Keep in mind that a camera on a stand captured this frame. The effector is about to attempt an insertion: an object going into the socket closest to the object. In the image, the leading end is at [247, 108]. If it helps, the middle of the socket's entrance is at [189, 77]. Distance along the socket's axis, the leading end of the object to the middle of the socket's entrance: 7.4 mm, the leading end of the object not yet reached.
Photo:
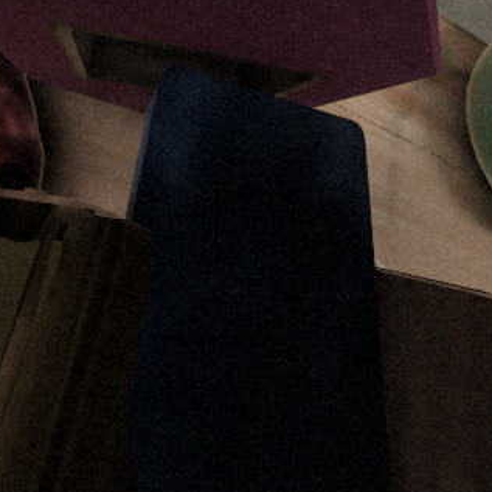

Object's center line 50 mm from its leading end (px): [225, 300]
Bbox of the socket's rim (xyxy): [68, 28, 316, 103]
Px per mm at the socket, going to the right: 3.3
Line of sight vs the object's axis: 68°
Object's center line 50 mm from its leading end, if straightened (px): [240, 293]
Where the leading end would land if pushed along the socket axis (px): [247, 86]

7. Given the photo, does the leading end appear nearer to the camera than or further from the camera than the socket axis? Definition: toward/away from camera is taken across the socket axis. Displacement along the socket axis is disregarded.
Further

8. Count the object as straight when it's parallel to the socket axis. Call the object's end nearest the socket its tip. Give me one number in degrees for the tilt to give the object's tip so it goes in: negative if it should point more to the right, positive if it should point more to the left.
+5°

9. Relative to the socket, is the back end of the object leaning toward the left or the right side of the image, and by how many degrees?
Toward the left side, 5 degrees

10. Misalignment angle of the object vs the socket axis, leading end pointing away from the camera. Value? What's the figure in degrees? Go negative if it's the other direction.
8

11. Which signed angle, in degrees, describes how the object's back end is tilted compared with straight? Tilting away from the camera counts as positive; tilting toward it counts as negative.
-8°

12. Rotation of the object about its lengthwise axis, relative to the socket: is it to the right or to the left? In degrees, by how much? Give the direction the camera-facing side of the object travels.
0°
